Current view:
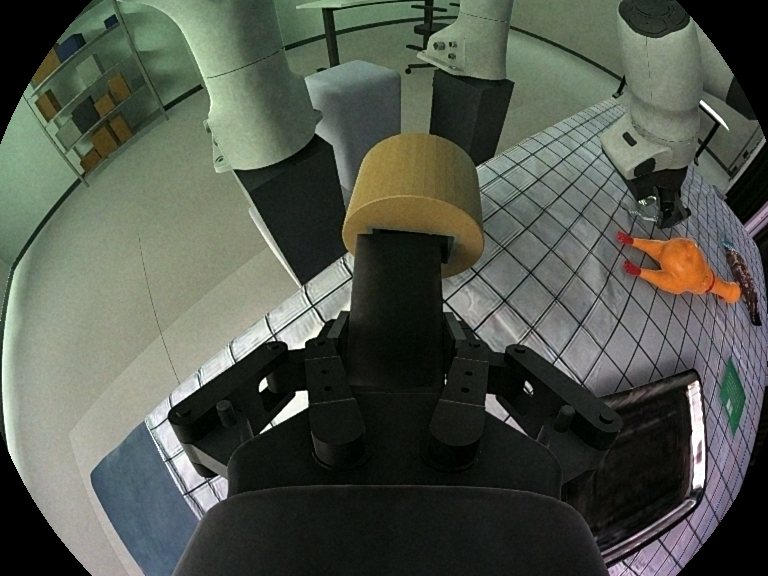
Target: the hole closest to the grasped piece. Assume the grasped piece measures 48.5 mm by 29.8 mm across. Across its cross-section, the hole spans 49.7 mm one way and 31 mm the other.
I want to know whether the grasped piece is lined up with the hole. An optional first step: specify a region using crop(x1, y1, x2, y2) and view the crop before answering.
crop(310, 210, 570, 470)
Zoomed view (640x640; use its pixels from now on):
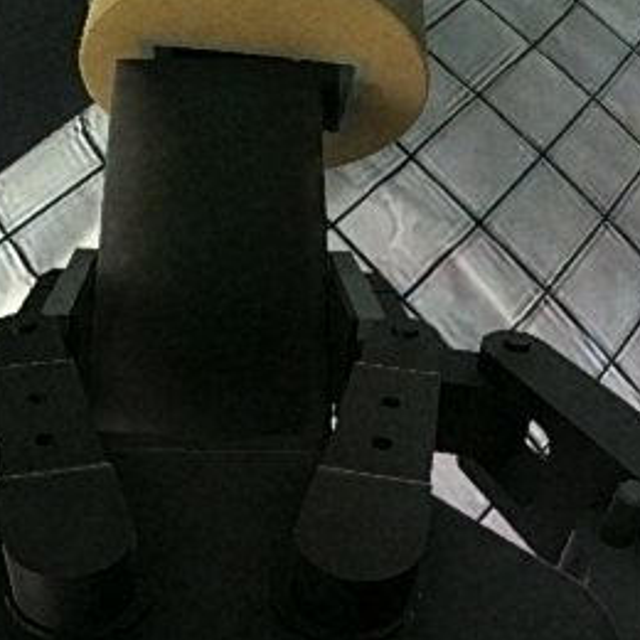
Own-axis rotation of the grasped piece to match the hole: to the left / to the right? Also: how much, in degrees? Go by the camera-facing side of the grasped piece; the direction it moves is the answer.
1° right
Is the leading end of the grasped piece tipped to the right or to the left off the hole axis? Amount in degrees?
6° left
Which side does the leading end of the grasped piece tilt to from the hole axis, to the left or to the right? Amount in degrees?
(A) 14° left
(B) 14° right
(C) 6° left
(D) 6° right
C
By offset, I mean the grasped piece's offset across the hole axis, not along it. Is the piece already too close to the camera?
Yes
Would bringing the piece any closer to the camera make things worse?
Yes
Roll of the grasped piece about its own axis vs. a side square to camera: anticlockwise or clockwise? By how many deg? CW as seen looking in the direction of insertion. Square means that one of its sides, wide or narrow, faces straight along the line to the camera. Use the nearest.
1° anticlockwise
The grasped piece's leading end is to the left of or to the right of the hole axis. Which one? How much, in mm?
9 mm left
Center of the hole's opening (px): (252, 91)
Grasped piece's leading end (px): (217, 91)
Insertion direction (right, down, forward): [0.14, -0.89, 0.44]
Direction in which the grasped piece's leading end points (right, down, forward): [0.04, -0.90, 0.44]
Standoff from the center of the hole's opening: 3 mm
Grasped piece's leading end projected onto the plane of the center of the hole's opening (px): (218, 81)
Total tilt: 6°
